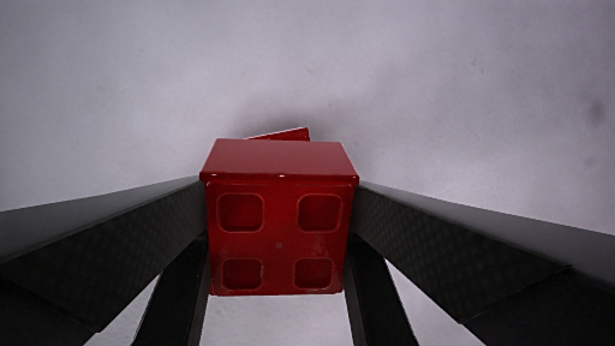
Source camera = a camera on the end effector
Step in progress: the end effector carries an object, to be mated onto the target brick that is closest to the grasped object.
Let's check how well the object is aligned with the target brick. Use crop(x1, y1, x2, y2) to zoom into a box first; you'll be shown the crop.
crop(140, 80, 360, 300)
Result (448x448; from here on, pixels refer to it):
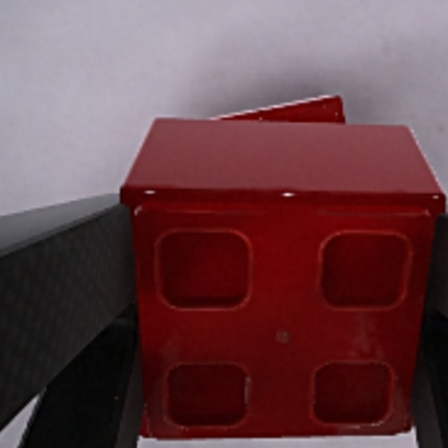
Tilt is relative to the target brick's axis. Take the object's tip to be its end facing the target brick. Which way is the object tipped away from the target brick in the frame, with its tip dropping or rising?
rising
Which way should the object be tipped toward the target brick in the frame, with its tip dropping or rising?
dropping
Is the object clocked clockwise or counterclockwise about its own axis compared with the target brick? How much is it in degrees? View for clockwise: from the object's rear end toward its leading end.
clockwise, 13°
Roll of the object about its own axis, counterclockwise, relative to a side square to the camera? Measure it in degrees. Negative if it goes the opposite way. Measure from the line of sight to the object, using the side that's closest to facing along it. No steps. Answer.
-3
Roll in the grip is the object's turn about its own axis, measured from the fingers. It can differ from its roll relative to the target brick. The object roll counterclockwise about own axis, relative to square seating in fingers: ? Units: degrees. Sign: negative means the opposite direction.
0
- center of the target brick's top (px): [265, 209]
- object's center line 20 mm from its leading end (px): [282, 330]
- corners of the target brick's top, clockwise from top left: [156, 139], [336, 104], [368, 275], [196, 312]
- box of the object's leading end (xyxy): [151, 117, 411, 332]
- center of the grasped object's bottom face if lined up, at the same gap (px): [266, 235]
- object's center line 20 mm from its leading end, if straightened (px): [285, 275]
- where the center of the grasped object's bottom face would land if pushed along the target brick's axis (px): [277, 208]
